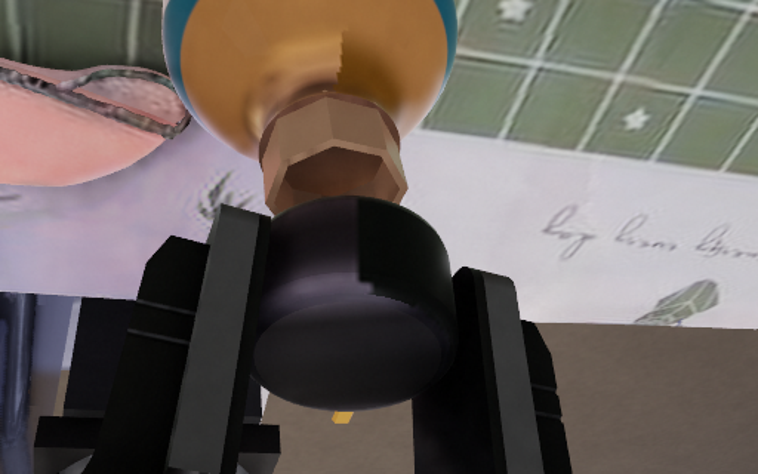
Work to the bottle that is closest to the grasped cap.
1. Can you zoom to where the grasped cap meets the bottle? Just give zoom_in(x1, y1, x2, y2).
zoom_in(80, 0, 550, 470)
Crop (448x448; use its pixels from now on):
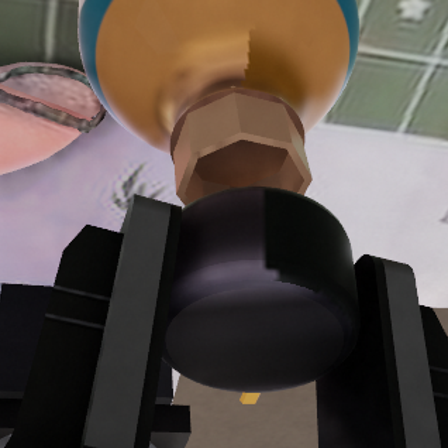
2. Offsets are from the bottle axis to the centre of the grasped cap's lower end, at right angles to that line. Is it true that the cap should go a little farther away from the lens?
Yes
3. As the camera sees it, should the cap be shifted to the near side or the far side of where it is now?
the far side
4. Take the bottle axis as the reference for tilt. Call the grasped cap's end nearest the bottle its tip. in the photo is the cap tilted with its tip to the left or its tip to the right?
right
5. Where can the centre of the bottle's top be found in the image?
(244, 187)
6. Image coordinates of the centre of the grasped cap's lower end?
(254, 249)
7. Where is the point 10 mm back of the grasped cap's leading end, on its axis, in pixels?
(255, 300)
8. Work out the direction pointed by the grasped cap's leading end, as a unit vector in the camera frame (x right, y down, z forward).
[-0.03, -0.72, 0.69]
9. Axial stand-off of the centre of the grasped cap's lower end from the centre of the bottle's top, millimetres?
20.0 mm
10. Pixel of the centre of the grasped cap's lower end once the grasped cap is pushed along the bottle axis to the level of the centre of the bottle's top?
(242, 165)
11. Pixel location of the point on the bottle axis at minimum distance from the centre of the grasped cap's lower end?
(257, 270)
